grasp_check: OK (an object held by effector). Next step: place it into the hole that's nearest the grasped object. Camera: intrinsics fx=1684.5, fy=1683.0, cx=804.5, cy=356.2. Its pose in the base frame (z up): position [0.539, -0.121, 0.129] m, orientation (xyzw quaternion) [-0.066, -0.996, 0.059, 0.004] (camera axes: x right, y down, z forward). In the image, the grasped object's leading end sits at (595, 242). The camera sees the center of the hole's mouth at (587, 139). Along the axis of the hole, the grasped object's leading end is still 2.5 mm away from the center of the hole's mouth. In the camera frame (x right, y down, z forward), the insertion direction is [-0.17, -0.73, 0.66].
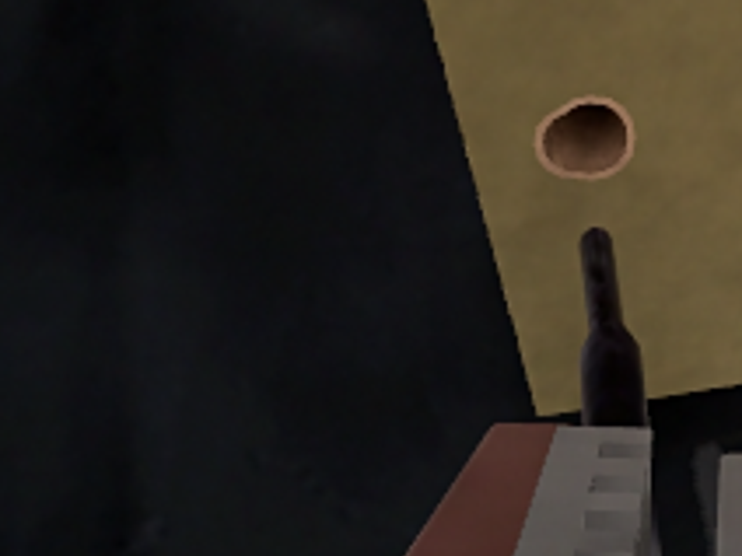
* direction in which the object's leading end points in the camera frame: [-0.18, -0.71, 0.69]
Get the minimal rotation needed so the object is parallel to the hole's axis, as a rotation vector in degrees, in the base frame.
[-2, 0, -1]
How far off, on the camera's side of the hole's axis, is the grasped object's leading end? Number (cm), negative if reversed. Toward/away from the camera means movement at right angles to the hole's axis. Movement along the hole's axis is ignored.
-0.61
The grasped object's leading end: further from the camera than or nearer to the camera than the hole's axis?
further
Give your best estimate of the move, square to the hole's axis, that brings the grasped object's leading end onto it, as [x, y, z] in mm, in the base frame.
[-0.8, -3.5, 5.0]
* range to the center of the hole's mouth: 10.2 cm
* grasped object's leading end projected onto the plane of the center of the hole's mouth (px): (591, 215)
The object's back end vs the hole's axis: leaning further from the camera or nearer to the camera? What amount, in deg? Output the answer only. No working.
2 deg nearer
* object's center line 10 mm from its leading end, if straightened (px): (609, 362)
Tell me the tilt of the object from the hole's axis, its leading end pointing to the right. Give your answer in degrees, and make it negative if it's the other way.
-1
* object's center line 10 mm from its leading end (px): (611, 358)
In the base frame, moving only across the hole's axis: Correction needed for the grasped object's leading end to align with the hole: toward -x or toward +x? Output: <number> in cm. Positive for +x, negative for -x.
-0.08
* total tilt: 2 deg
